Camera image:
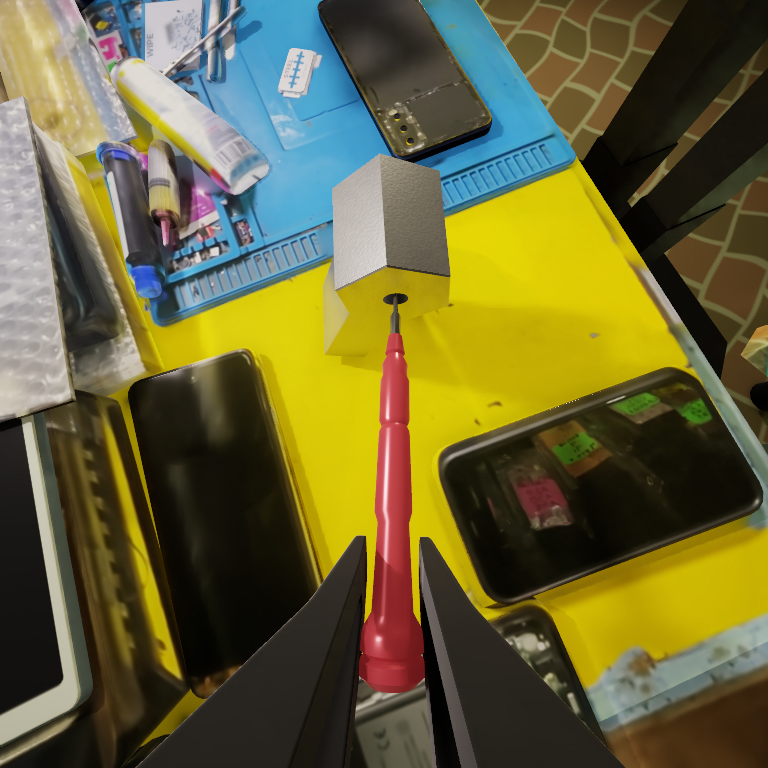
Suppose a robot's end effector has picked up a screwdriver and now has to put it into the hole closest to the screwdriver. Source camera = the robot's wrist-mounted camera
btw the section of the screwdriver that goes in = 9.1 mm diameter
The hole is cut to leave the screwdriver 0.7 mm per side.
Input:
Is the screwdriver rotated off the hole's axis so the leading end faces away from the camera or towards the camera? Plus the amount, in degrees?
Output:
12° away

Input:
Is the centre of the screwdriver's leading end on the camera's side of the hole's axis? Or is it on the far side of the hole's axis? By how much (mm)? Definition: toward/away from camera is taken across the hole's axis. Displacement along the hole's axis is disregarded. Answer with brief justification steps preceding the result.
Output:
Leading end at (395, 292), hole at (395, 299)
Gap along the axis ≈ 1.5 mm
Pushed straight in, it lands at (395, 288)
Its miss has a component of 10.4 px towards the camera
Scale that way ≈ 1.16 px/mm
Offset = 10.4 / 1.16 = 9.0 mm
Answer: 9.0 mm to the camera's side

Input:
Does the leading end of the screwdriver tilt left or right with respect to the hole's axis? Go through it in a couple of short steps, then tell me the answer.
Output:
Leading end at (395, 292)
50 mm back along its center line: (394, 414)
If it were straight, that would be at (404, 421)
The difference has a component of 9.2 px left
At about 2.92 px/mm, that's 9.2 / 2.92 = 3.2 mm
Its rear end leans asin(3.2 / 50) = 4° that way, so its leading end points right
Answer: right

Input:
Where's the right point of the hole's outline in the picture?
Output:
(408, 298)

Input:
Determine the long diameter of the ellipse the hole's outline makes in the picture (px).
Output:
26

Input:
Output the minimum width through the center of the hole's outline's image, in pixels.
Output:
11

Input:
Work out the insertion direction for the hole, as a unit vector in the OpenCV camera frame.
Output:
[-0.06, -0.97, 0.22]

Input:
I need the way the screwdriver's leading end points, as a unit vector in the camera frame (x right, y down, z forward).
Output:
[0.02, -0.91, 0.41]

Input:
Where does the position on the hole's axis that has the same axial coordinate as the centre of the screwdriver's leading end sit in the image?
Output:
(395, 302)
